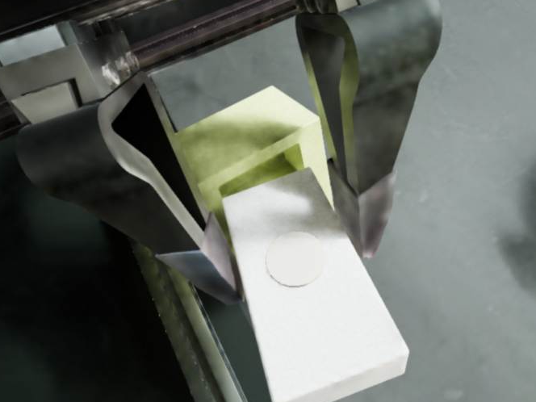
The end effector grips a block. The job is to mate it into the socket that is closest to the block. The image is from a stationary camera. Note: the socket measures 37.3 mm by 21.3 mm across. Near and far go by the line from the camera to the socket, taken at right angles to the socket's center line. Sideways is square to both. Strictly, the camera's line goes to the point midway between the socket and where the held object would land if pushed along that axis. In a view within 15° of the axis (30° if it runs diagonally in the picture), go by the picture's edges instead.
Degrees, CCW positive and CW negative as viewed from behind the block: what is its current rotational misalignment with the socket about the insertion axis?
2°
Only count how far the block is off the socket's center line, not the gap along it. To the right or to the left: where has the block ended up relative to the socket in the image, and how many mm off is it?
To the left, 2 mm
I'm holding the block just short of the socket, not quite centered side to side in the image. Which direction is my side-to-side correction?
Rightward.
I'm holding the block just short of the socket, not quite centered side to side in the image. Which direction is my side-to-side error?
Leftward.
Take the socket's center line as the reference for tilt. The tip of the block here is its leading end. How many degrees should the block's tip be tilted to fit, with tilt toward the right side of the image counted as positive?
-15°
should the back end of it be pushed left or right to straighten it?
right
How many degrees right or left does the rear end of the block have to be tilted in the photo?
15° right.
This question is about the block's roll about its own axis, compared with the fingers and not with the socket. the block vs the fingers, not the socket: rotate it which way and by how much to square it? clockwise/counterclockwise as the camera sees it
counterclockwise, 2°
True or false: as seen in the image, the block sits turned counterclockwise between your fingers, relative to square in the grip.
False
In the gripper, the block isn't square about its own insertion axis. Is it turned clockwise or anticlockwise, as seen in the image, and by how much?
clockwise, 2°
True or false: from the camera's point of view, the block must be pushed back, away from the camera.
False
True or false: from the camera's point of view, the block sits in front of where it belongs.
False
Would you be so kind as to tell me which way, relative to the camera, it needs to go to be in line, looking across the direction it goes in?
Toward the camera
